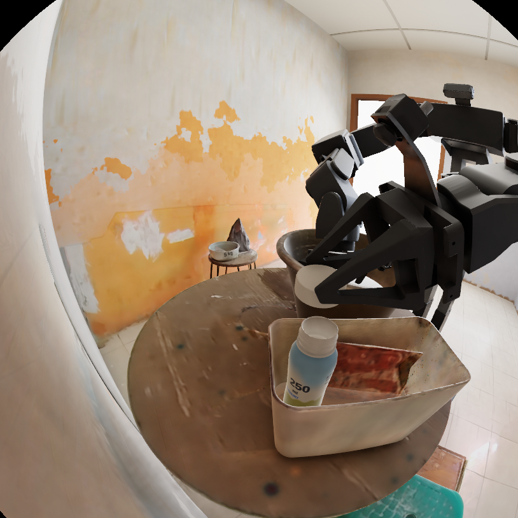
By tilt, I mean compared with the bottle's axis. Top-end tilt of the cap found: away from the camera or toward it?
The top end is tilted 7° toward the camera.

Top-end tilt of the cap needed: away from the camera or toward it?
The top end needs tilting 7° away from the camera.

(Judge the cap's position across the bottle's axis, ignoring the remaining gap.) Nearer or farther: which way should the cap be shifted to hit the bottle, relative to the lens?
Farther

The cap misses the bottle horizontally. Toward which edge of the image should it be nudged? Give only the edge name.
right

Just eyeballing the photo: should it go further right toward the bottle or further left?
It should go further right.

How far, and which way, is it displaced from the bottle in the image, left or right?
6.3 mm left
